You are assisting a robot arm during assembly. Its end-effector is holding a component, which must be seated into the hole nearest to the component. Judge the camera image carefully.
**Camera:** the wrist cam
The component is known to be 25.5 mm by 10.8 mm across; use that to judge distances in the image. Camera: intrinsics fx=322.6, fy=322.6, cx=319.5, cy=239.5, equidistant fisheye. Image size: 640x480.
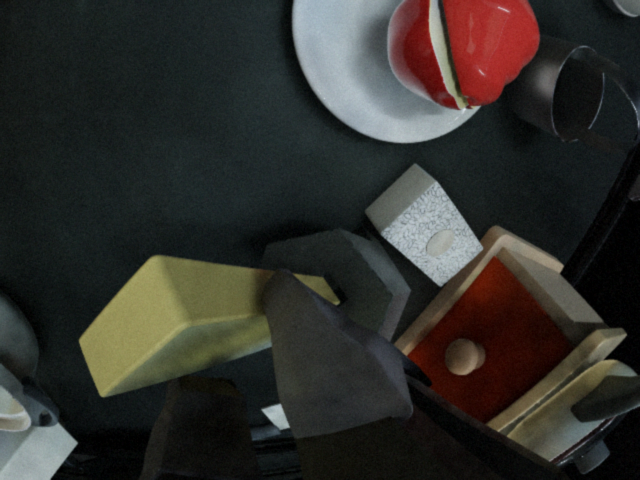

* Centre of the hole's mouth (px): (310, 307)
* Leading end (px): (303, 310)
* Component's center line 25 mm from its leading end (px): (272, 315)
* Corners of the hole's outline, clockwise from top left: (275, 314), (327, 270), (348, 299), (294, 341)
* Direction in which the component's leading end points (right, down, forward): [0.30, 0.14, 0.94]
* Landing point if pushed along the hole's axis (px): (310, 308)
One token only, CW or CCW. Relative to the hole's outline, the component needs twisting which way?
CCW
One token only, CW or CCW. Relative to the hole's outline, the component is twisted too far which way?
CW
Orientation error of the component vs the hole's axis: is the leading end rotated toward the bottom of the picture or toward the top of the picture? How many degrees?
Down, 1°
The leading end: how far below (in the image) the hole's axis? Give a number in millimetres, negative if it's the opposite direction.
+0.4
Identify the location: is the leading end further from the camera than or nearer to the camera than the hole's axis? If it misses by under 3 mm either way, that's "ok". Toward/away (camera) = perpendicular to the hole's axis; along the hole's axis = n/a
ok
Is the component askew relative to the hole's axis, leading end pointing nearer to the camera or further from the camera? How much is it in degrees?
Further, 6°
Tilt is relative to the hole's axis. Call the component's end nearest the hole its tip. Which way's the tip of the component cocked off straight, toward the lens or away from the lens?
Away
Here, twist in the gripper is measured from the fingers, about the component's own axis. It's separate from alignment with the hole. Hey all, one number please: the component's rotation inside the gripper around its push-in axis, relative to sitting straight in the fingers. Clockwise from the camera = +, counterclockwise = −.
2°
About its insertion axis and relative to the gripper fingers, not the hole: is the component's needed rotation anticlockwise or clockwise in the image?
anticlockwise
